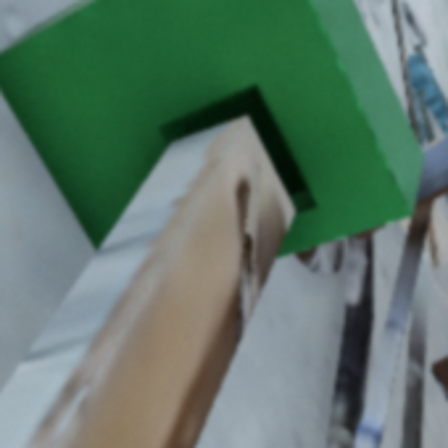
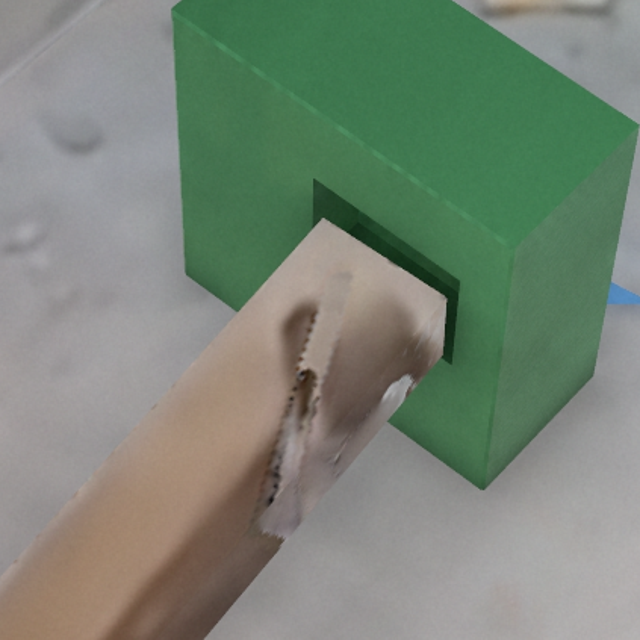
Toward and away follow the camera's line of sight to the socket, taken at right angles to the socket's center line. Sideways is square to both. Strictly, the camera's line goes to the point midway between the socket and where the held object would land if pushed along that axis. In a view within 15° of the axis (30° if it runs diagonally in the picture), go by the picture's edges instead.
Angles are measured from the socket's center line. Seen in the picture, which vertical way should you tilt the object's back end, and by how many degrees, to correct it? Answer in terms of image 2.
Up, 3°

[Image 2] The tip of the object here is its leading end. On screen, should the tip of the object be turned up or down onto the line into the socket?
down

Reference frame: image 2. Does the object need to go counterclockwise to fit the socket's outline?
Yes

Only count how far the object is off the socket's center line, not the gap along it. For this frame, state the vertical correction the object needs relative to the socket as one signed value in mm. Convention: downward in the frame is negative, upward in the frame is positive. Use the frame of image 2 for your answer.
+2 mm

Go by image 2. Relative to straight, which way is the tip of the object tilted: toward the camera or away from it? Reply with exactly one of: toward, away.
toward

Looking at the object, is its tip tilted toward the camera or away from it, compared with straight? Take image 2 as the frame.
toward
